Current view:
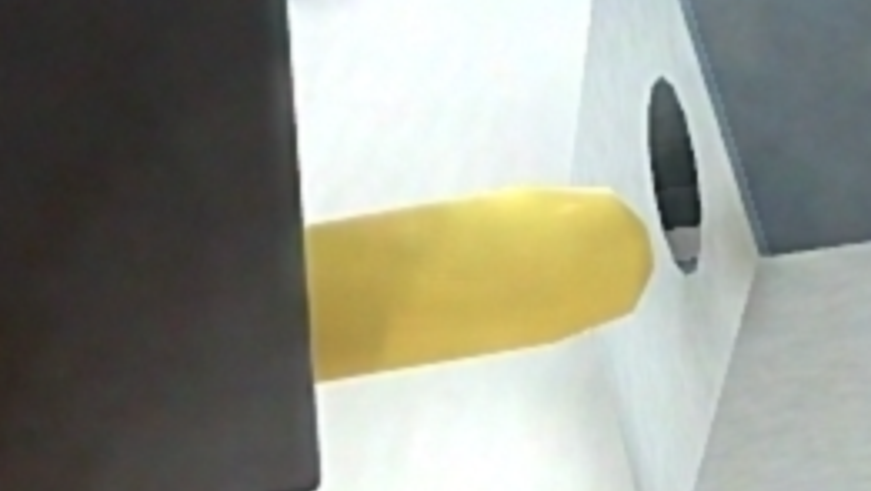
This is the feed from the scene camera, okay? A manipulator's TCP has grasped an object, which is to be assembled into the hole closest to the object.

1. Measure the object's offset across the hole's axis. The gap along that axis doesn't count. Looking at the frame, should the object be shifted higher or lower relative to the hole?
Higher

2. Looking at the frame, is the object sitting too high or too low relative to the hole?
Too low

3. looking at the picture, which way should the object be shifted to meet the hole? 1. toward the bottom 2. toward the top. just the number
2

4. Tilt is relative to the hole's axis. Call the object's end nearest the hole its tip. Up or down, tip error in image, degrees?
Up 2°

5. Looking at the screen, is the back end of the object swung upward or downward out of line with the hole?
downward

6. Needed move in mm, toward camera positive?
-2.4 mm

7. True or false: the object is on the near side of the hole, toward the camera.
True

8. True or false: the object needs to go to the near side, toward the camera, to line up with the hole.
False
